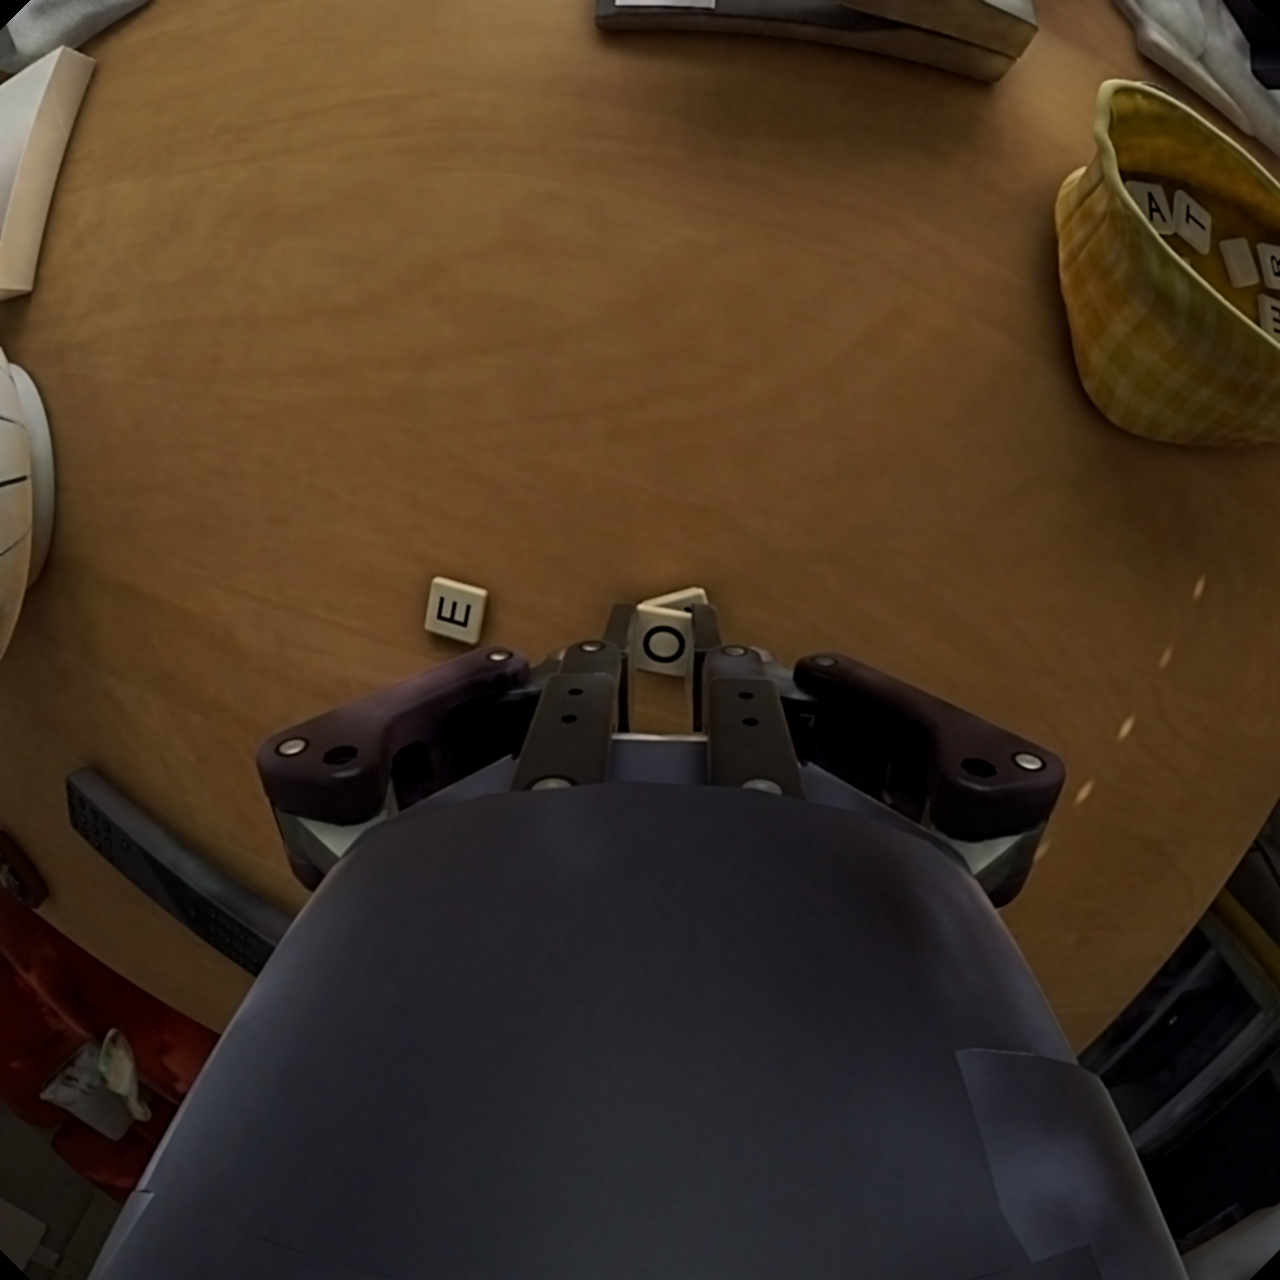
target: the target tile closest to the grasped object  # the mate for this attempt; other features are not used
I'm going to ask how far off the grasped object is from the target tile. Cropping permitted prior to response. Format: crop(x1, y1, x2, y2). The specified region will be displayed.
crop(570, 530, 740, 700)
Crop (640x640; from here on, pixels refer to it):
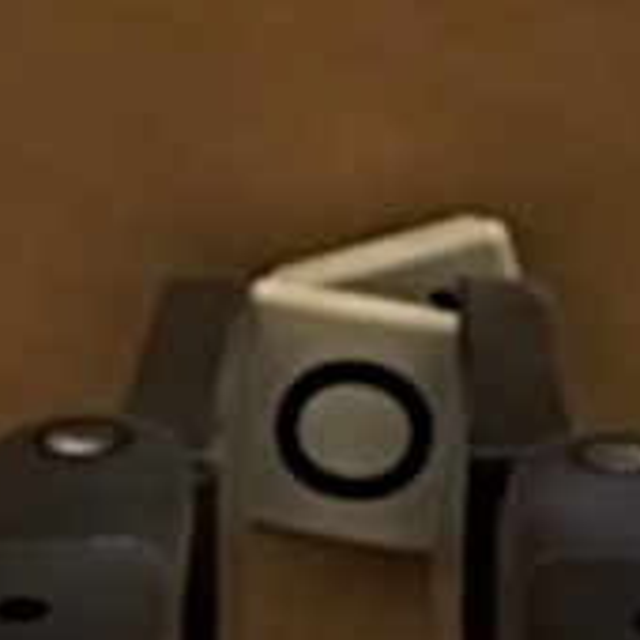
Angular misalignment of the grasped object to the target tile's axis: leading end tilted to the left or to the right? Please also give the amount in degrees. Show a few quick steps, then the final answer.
Leading end at (354, 415)
10 mm back along its center line: (352, 453)
If it were straight, that would be at (352, 462)
The difference has a component of 0.0 px to the right
At about 14.06 px/mm, that's 0.0 / 14.06 = 0.0 mm
Its tail end leans asin(0.0 / 10) = 0° that way
So: 0 deg
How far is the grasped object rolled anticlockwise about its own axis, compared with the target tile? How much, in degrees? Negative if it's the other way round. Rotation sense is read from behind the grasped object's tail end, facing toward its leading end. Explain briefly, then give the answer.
Across its leading end, its midline runs from (231, 393) to (476, 437)
Matched to the target tile, that would run from (234, 448) to (474, 382)
So it's rolled about 27° clockwise
So: -27
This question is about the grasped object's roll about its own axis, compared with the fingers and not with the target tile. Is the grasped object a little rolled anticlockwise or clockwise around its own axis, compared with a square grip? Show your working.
Across its leading end, its midline runs from (231, 393) to (476, 437)
Square in the fingers, that would run from (229, 412) to (478, 417)
So it's rolled about 9° clockwise
So: clockwise
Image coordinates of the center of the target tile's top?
(421, 364)
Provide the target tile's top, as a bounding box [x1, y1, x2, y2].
[276, 224, 564, 499]
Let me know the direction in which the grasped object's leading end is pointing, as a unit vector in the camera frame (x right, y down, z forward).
[0.05, -0.27, 0.96]
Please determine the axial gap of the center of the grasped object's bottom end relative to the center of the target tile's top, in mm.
12.9
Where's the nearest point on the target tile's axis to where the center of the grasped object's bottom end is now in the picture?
(424, 418)
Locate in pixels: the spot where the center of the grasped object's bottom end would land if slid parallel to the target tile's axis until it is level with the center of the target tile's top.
(355, 361)
